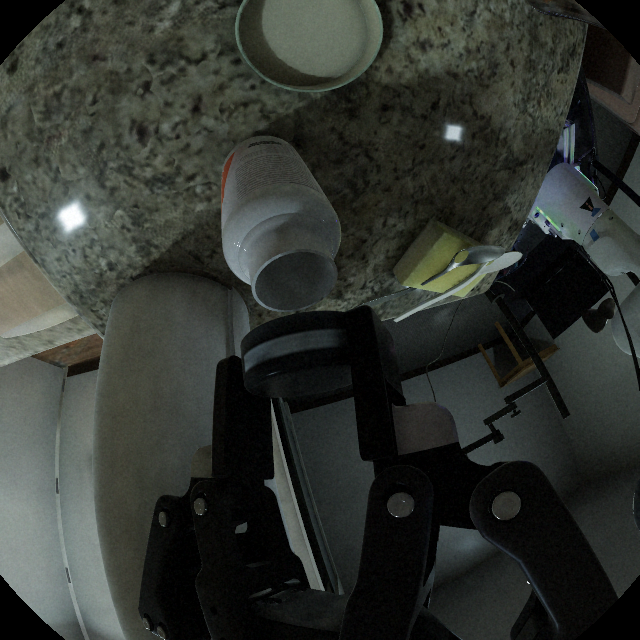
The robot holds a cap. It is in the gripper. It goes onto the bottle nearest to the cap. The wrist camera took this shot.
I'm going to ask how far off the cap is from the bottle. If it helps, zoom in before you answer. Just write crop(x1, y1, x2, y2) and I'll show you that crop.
crop(200, 220, 390, 410)
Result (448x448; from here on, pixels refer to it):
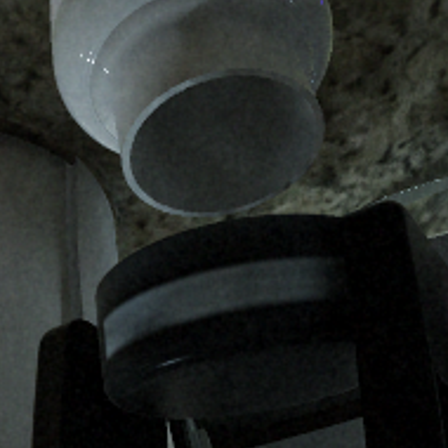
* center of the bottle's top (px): (225, 150)
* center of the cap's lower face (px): (246, 283)
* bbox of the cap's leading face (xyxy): [95, 210, 393, 332]
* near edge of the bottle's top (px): (204, 73)
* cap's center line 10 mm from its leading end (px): (258, 354)
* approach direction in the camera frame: [-0.27, -0.78, 0.56]
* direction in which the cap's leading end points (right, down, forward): [-0.18, -0.89, 0.41]
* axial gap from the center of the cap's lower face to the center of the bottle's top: 22.6 mm
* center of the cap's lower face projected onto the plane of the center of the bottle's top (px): (211, 162)
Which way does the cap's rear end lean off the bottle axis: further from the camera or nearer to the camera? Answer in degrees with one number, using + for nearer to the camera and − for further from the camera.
-10
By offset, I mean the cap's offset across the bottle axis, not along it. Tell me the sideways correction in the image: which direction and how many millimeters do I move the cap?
Right, 2.6 mm
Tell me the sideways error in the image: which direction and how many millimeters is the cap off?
Left, 2.6 mm
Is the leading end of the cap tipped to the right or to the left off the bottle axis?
right
